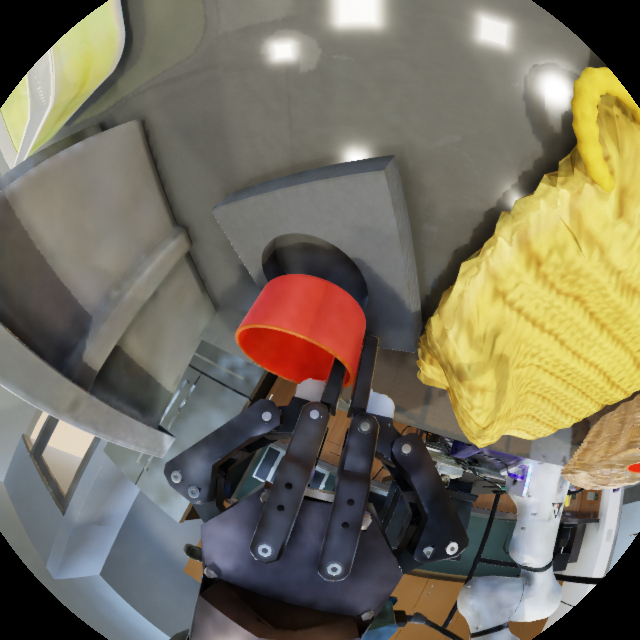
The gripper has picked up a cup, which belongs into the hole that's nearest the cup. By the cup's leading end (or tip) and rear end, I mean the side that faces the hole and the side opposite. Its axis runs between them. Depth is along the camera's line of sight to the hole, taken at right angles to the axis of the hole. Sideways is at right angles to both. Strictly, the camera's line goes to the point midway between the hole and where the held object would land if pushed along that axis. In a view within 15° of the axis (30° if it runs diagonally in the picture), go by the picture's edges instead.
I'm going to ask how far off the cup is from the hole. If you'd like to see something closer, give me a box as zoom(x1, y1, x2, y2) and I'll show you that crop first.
zoom(190, 180, 410, 400)
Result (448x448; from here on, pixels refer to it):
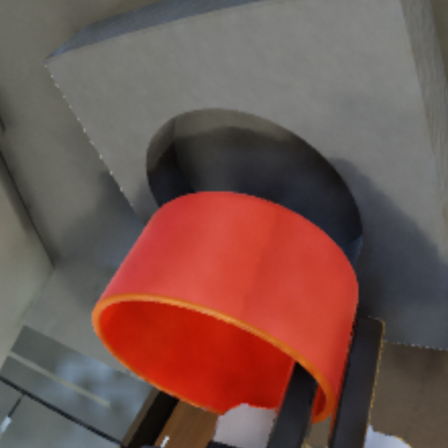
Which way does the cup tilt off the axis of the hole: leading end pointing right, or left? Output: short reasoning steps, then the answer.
Leading end at (252, 266)
30 mm back along its center line: (212, 362)
If it were straight, that would be at (200, 356)
The difference has a component of 13.3 px right
At about 4.14 px/mm, that's 13.3 / 4.14 = 3.2 mm
Its rear end leans asin(3.2 / 30) = 6° that way, so its leading end points left
=> Left
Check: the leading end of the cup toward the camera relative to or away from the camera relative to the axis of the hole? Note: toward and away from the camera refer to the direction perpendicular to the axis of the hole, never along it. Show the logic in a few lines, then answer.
Leading end at (252, 266), hole at (247, 209)
Gap along the axis ≈ 10.0 mm
Pushed straight in, it lands at (267, 240)
Its miss has a component of 15.6 px away from the camera
Scale that way ≈ 2.2 px/mm
Offset = 15.6 / 2.2 = 7.1 mm
=> Away
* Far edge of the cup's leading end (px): (223, 308)
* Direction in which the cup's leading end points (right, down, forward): [0.31, -0.79, 0.52]
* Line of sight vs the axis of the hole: 52°
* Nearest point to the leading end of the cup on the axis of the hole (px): (230, 235)
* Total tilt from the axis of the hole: 6°
